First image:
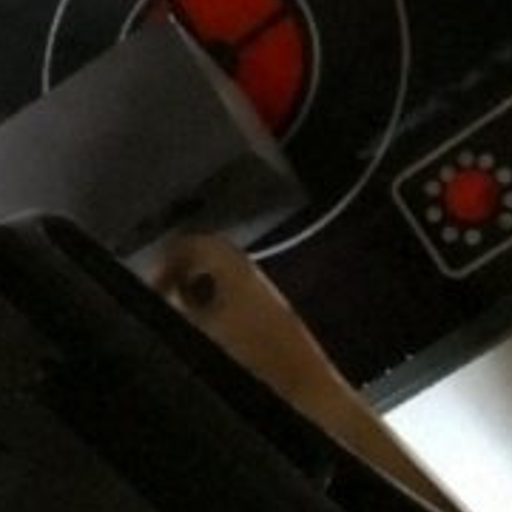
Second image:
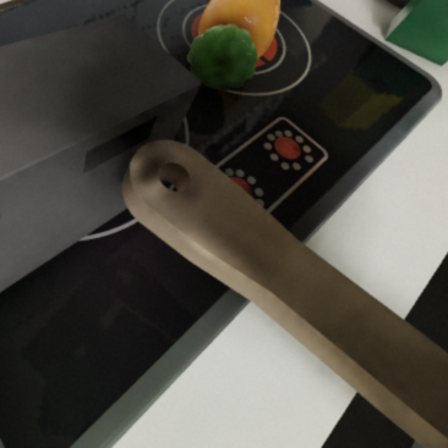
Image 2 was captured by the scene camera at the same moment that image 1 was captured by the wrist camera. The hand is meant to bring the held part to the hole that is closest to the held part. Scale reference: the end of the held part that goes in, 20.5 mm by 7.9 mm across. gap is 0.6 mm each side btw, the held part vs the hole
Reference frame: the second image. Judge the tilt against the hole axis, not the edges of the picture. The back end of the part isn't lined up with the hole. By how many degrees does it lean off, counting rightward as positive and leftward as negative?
+8°
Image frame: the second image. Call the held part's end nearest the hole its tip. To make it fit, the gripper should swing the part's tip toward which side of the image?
Right
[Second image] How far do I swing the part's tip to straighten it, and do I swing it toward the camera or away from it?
8°, away from the camera
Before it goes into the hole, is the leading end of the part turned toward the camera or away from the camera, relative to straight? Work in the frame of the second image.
toward
